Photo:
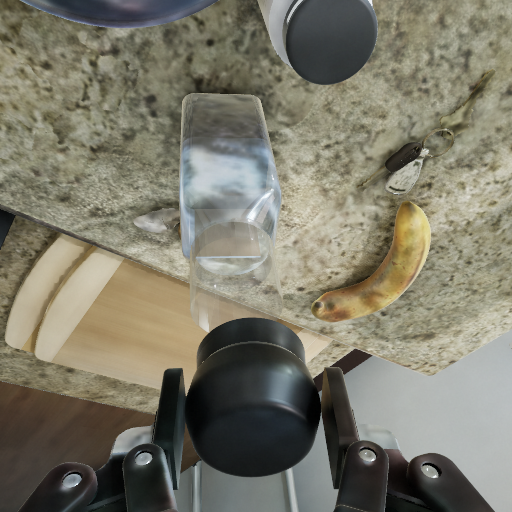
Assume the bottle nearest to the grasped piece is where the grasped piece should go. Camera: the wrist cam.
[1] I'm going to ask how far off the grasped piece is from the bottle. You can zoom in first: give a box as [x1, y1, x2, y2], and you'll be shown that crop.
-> [60, 202, 370, 512]
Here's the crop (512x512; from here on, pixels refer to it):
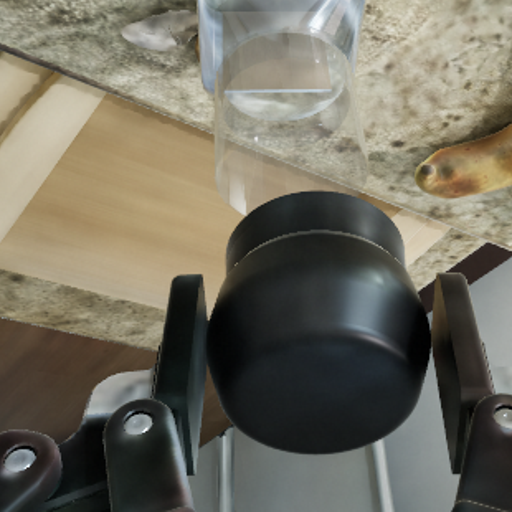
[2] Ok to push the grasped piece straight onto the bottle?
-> Not yet. Tilt the grasped piece's tail end 3 degrees right and 13 degrees away from the camera, pivoting on its leading end. Shift the grasped piece 4.2 mm left and 4.5 mm towards the camera. Then slide it straight on.
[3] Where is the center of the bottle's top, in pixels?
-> [292, 180]
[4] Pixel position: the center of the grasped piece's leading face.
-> [315, 259]
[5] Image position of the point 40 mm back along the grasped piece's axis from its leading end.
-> [320, 391]
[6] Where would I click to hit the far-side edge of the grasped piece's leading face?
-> [319, 320]
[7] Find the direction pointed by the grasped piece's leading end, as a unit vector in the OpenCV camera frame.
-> [-0.04, -0.53, 0.85]
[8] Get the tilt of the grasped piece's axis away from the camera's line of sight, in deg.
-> 45 degrees
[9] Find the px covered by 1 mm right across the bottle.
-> 3.5
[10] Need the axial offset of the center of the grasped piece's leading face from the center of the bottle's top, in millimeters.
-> 23.4 mm
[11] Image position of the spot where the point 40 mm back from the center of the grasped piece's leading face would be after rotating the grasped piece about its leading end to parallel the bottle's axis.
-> [331, 410]
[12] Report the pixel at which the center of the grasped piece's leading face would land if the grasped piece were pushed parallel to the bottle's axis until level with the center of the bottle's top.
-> [308, 189]
